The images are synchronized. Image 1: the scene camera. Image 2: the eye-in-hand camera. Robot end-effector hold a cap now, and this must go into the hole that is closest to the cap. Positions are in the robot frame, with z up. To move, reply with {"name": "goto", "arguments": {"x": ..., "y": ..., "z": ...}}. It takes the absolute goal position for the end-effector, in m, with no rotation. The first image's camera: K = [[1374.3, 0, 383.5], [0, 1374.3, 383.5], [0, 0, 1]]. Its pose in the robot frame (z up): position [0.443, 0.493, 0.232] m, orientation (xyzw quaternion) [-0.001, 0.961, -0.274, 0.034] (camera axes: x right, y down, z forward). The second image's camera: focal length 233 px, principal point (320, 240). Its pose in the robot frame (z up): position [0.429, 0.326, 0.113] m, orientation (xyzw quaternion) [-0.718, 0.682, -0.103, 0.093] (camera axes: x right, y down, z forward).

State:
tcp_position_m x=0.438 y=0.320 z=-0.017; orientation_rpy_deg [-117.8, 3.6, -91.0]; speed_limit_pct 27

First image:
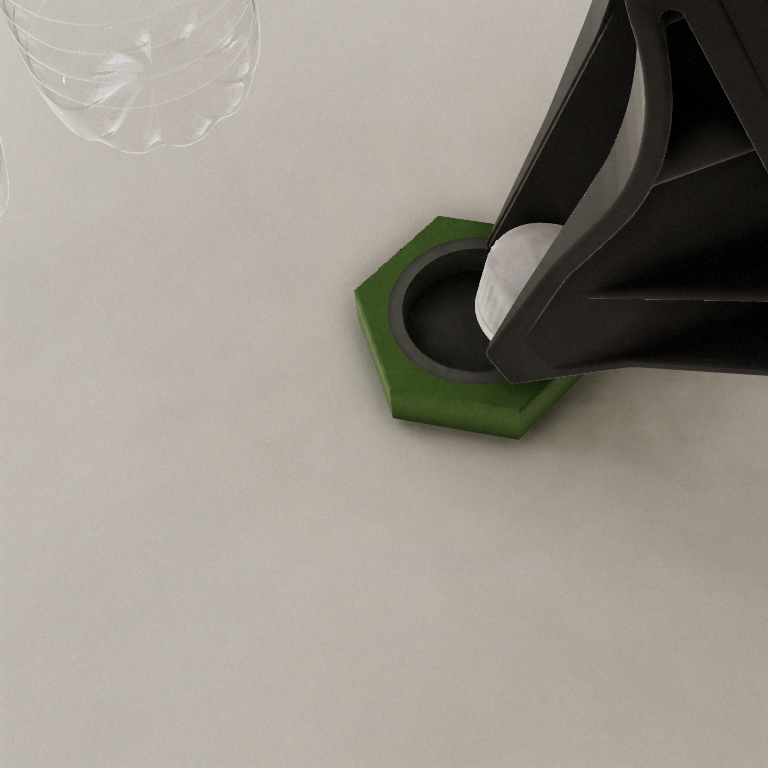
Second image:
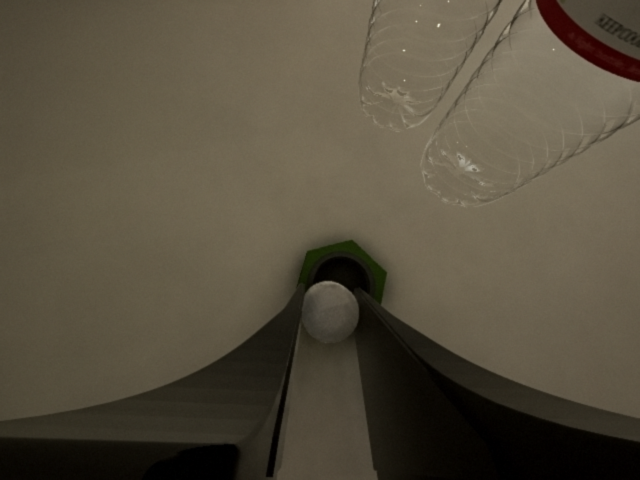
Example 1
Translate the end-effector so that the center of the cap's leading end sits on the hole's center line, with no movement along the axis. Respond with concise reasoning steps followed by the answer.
Now at x=0.438 y=0.320 z=-0.017
Move by x=0.014 y=-0.008 z=0.000
x: 0.438 + 0.014 = 0.452
y: 0.320 - 0.008 = 0.312
z: -0.017 + 0.000 = -0.017
Answer: {"name": "goto", "arguments": {"x": 0.452, "y": 0.312, "z": -0.017}}
